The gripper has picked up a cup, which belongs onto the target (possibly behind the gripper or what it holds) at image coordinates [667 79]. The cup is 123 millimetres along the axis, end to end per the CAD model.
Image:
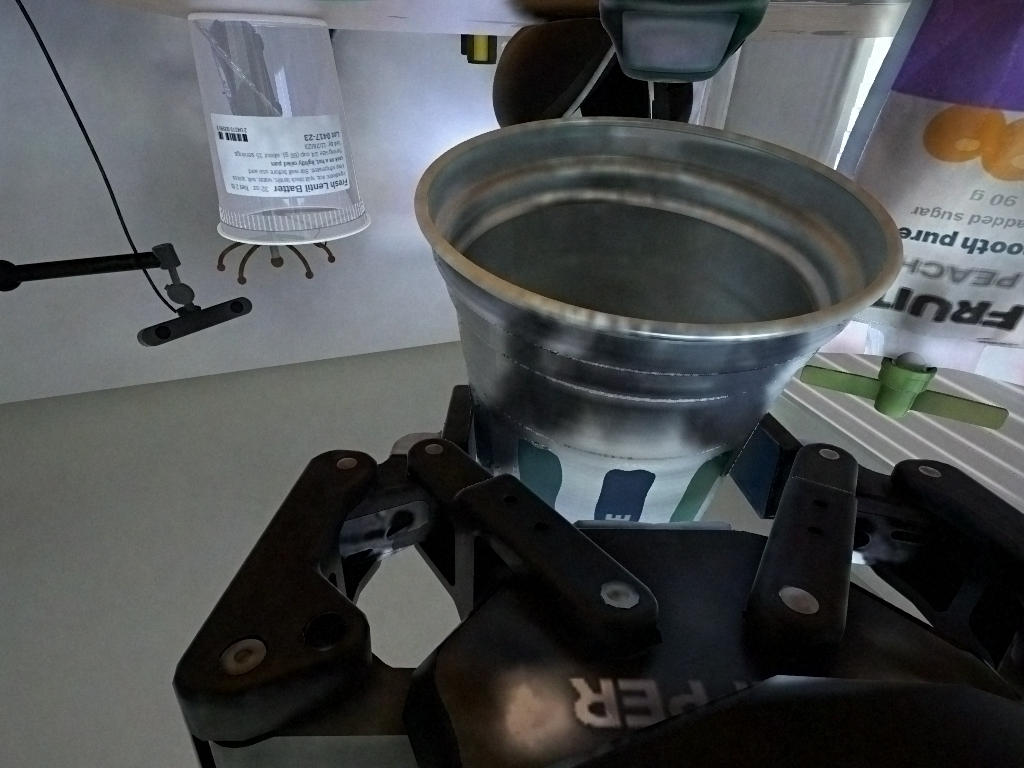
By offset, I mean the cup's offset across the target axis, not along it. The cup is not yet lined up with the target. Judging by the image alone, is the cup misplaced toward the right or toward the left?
Toward the left

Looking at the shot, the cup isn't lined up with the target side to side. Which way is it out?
Left

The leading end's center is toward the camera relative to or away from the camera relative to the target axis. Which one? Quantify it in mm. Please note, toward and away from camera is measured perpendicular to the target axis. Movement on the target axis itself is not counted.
Unclear from this view: somewhere between 28.0 mm toward and 2.0 mm away. A closer look or another angle would help.

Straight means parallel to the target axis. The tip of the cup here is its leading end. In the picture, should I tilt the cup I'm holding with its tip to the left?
Yes

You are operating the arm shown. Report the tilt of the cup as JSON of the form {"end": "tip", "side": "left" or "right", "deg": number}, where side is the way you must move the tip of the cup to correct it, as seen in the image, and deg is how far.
{"end": "tip", "side": "left", "deg": 3}

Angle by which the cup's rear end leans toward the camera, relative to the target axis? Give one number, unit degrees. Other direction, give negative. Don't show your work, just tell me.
-12
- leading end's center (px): (646, 188)
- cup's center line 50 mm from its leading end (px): (610, 367)
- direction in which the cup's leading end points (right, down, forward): [0.03, -0.72, -0.69]
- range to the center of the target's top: 12.3 cm
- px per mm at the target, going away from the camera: 0.1
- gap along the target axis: 19.5 mm
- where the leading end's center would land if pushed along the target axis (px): (663, 80)
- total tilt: 12 deg
